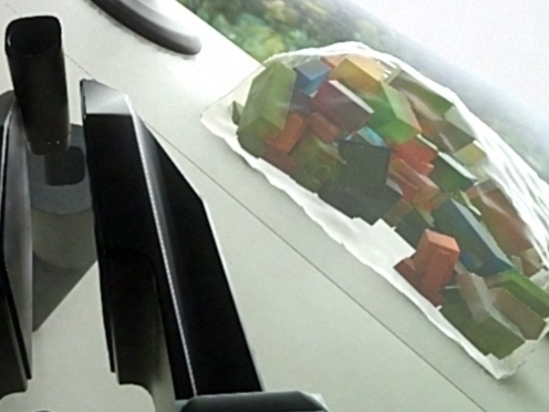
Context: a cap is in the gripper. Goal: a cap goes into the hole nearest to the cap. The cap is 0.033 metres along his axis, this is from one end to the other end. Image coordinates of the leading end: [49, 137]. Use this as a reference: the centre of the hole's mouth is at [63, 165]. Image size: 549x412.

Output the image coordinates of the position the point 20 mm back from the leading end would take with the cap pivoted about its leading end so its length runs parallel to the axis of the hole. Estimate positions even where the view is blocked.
[41, 80]
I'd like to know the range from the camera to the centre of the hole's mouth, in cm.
14.1 cm
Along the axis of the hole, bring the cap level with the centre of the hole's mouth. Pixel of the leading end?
[54, 176]
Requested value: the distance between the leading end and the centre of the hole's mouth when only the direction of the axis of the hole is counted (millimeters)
17.2
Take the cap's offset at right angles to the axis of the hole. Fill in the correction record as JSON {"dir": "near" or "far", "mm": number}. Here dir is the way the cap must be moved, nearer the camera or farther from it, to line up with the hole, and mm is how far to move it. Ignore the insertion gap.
{"dir": "far", "mm": 2.8}
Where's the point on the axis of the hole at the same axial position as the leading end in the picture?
[59, 125]
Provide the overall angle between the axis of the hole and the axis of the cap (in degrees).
1
